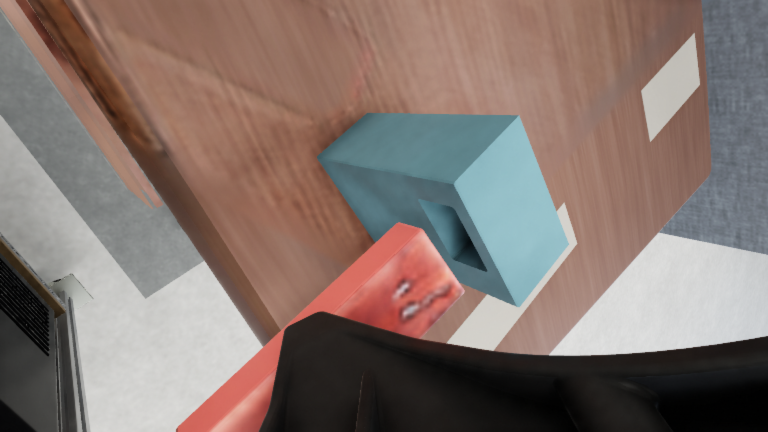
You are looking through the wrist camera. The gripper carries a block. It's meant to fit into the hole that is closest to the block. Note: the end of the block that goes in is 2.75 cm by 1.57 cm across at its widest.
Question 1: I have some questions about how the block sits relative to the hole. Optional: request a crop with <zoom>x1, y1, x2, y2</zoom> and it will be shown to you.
<zoom>310, 180, 520, 390</zoom>
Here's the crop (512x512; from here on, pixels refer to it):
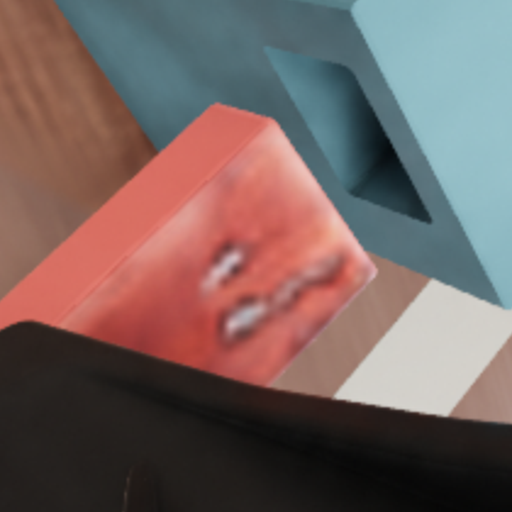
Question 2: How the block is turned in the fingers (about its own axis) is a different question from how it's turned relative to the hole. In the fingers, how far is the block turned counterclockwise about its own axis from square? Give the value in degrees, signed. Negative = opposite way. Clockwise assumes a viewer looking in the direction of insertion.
10.9
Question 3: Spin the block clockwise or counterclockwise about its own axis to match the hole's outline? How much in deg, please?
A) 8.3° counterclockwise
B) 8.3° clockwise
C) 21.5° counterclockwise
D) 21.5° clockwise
B
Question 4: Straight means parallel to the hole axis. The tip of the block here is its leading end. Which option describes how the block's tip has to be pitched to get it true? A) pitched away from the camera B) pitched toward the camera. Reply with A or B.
A
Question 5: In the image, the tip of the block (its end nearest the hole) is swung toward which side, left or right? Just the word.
right
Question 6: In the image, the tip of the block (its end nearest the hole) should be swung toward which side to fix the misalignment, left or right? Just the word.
left
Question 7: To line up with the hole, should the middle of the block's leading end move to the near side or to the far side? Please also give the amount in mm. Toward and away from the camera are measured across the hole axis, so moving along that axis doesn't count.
near side, 1.9 mm
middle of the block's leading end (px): [299, 184]
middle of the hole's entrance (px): [348, 136]
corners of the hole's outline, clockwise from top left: [260, 44], [350, 66], [436, 227], [347, 193]
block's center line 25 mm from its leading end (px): [161, 320]
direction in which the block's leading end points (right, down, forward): [0.71, -0.65, 0.27]
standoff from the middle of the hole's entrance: 8.9 mm
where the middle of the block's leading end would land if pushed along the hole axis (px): [341, 137]
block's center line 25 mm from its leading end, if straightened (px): [169, 325]
